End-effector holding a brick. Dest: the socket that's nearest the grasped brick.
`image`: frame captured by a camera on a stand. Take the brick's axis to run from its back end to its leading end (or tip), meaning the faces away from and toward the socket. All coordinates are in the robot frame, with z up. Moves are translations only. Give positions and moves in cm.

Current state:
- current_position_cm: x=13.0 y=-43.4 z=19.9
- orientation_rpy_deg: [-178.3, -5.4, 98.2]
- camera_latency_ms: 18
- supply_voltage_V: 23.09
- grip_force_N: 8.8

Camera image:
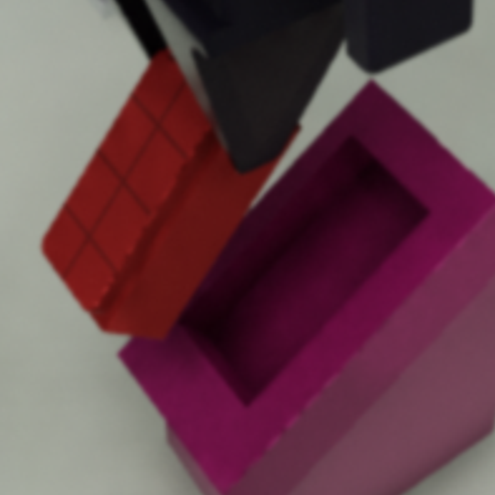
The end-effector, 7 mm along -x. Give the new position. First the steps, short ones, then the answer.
Now at x=13.0 y=-43.4 z=19.9
Move by x=-0.7 y=0.0 z=0.0
x: 13.0 - 0.7 = 12.3
y: -43.4 + 0.0 = -43.4
z: 19.9 + 0.0 = 19.9
=> x=12.3 y=-43.4 z=19.9

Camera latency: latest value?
18 ms
